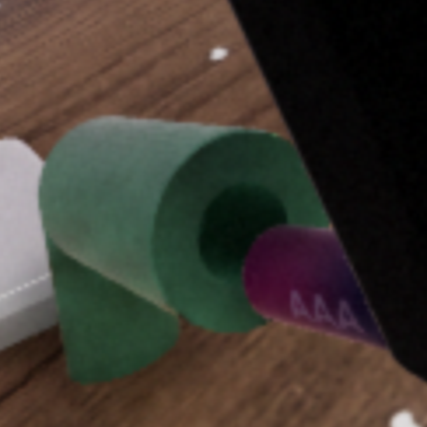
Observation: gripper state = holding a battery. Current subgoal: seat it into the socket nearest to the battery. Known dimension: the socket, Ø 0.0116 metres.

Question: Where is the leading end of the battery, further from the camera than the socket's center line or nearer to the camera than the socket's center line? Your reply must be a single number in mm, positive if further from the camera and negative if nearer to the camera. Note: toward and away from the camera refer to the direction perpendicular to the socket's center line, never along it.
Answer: 1.9

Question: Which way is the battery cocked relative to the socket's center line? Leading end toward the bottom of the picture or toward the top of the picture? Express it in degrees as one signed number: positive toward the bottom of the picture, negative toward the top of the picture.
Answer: 7
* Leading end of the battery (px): (278, 272)
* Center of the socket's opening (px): (243, 234)
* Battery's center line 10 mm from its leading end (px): (348, 284)
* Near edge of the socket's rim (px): (201, 219)
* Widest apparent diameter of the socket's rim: 105 px
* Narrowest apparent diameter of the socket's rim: 88 px
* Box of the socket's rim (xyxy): [198, 182, 287, 284]
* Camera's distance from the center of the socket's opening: 9.0 cm
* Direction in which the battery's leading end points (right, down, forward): [-0.35, -0.05, 0.94]
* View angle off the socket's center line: 35°
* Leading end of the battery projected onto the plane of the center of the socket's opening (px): (249, 261)
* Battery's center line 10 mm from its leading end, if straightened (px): (344, 296)
